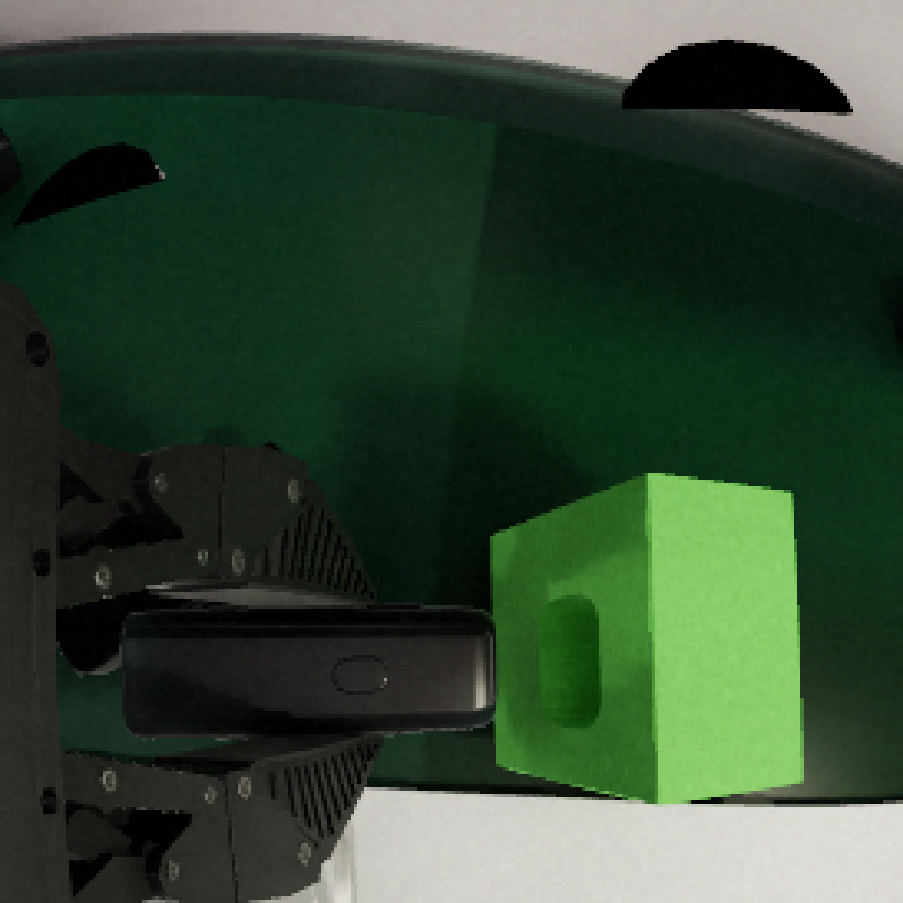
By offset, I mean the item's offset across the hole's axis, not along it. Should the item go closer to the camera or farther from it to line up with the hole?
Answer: Closer
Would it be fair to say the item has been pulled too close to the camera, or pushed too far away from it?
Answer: pushed
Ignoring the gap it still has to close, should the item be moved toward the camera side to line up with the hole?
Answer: Yes
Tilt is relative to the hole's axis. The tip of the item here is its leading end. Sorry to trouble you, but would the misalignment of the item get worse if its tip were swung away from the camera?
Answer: No
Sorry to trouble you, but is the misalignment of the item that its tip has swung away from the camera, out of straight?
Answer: No
